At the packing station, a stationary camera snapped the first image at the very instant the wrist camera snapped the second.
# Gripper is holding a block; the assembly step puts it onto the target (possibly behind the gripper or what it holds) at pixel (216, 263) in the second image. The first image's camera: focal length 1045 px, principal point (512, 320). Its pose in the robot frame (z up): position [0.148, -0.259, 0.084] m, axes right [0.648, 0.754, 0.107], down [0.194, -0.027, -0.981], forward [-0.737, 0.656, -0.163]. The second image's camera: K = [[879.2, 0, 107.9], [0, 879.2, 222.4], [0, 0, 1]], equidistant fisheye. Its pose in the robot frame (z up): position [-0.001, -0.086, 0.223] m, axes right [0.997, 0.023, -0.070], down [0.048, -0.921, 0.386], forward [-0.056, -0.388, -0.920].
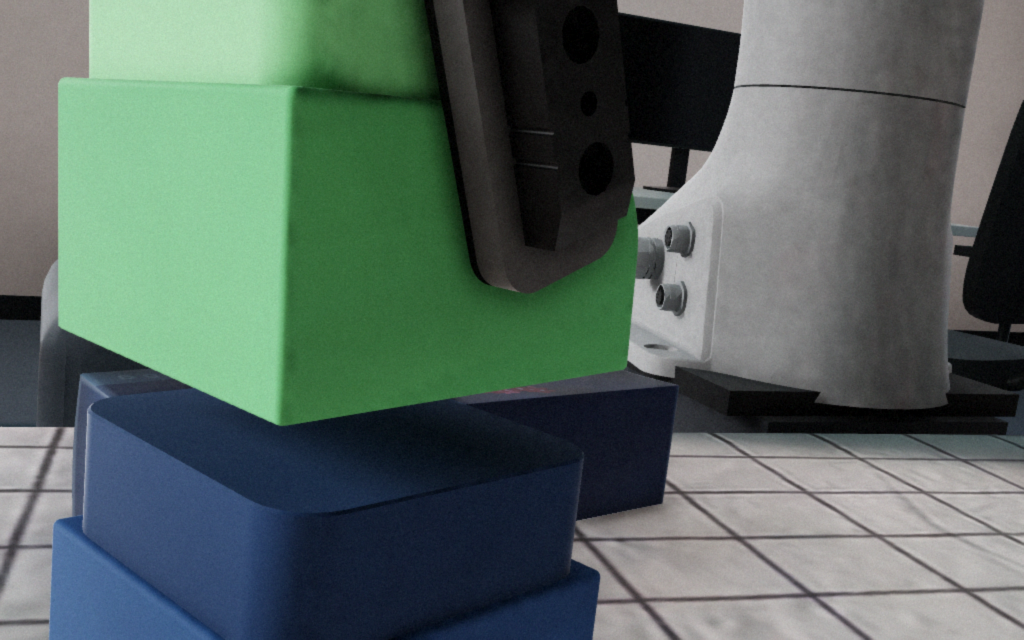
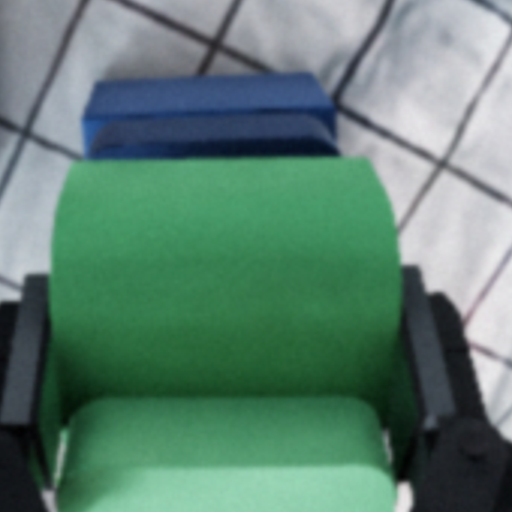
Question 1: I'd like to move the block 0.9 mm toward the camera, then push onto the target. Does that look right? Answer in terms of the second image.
Yes. It's already straight, so go ahead.

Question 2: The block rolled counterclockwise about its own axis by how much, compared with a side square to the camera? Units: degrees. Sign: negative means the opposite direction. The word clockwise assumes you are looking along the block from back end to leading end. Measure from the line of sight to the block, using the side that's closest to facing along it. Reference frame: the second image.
-3
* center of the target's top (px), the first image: (340, 427)
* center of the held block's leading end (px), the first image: (343, 348)
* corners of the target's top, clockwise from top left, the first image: (65, 399), (371, 369), (609, 454), (286, 524)
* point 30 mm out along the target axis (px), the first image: (355, 236)
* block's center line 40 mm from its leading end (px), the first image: (356, 82)
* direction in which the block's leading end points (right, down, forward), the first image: [-0.07, 0.98, 0.17]
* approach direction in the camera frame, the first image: [-0.11, 0.98, 0.16]
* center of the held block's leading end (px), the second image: (220, 291)
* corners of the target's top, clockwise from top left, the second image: (76, 145), (348, 134), (338, 367), (97, 375)
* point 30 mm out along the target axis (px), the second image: (222, 326)
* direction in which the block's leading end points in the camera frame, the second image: [0.08, -0.42, 0.91]
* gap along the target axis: 12.7 mm
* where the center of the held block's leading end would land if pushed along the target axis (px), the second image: (218, 266)
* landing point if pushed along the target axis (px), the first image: (336, 428)

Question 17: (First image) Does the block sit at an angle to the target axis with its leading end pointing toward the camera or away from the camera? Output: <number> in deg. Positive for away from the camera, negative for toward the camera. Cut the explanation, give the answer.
0

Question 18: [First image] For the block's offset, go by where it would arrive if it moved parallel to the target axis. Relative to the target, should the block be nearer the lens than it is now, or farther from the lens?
Farther

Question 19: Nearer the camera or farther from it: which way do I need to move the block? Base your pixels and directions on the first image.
Farther from it.
